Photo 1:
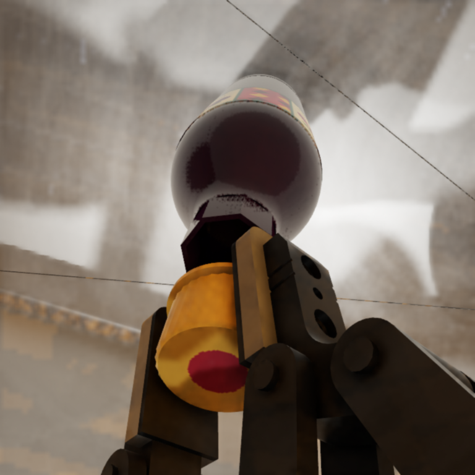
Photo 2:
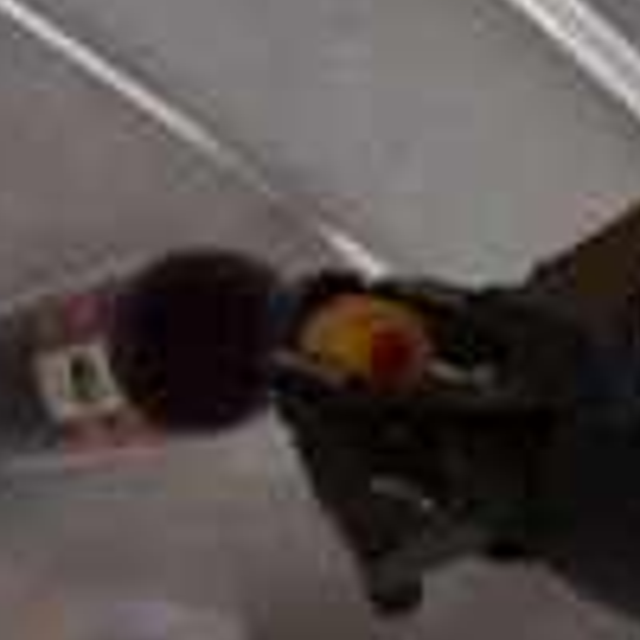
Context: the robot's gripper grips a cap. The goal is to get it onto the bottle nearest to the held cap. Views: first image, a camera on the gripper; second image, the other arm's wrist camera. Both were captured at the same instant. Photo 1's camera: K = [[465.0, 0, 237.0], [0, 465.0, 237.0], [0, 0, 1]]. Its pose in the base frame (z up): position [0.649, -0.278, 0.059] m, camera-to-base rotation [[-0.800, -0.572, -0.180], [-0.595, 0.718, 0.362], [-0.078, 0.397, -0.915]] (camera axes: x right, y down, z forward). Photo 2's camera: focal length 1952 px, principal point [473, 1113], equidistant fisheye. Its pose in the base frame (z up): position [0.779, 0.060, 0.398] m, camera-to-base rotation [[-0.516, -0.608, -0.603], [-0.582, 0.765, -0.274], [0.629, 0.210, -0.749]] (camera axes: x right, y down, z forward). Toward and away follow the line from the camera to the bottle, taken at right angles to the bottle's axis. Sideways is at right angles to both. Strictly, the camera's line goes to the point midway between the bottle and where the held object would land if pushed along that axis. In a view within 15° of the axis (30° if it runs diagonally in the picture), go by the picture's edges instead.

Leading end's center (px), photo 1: [229, 313]
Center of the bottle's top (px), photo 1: [228, 258]
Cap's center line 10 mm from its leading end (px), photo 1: [224, 340]
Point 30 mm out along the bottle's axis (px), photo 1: [214, 321]
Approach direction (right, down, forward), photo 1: [0.08, -0.40, 0.91]
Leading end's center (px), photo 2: [351, 354]
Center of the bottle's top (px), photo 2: [341, 314]
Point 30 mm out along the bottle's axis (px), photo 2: [406, 301]
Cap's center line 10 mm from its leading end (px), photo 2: [370, 356]
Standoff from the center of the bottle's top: 7 mm
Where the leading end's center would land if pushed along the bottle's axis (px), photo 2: [336, 357]
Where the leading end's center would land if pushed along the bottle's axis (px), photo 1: [231, 299]

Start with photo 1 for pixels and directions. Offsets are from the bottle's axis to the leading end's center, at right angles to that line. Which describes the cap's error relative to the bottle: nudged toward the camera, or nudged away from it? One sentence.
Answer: It's nudged away from the camera.

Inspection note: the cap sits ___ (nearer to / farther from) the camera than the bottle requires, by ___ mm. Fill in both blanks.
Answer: Farther from, 12 mm

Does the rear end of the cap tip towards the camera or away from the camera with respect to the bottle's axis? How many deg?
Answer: 9° away
